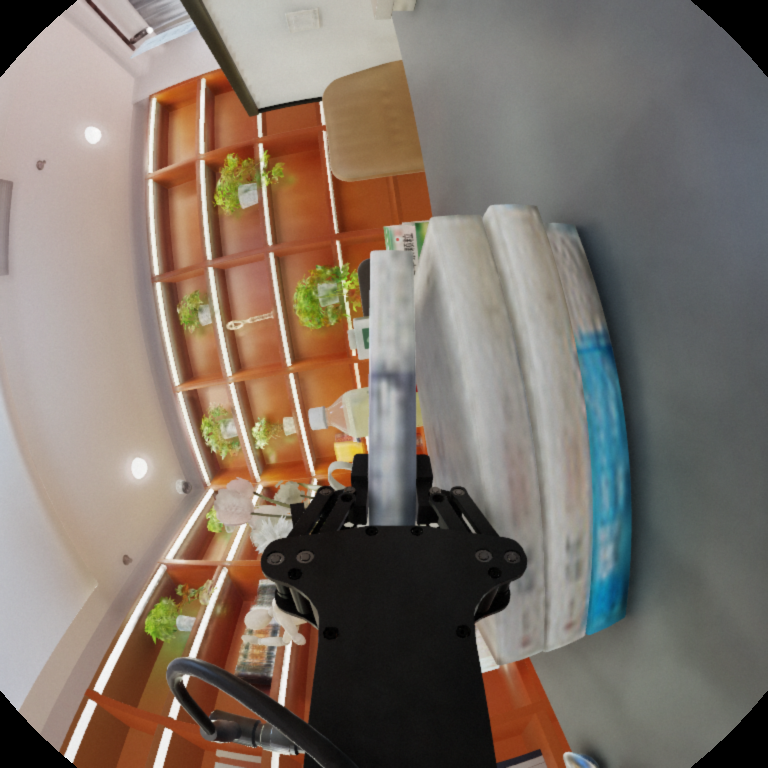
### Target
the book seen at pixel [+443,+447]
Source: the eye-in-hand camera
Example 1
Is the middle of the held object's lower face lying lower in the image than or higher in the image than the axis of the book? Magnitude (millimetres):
lower, 7.8 mm
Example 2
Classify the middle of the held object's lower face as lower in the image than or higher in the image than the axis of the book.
lower
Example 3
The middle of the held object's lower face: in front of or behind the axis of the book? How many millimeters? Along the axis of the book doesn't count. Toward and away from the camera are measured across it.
Hard to tell from this view: somewhere between 7.0 mm behind and 22.0 mm behind. A closer look or another angle would help.
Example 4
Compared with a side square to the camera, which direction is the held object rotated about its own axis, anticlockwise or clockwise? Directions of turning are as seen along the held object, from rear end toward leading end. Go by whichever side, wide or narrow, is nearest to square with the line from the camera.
clockwise
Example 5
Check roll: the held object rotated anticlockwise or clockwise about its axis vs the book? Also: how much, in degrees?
anticlockwise, 1°
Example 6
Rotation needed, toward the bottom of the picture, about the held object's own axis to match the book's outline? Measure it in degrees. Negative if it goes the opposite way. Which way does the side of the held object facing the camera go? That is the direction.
1
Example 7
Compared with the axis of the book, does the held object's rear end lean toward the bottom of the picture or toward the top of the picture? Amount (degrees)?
up, 9°
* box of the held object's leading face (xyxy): [398, 251, 413, 682]
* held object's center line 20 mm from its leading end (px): (375,466)
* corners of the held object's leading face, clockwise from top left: (413,251), (410,682), (398,567), (398,338)
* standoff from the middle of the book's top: 25.6 mm
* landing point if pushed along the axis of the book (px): (440,459)
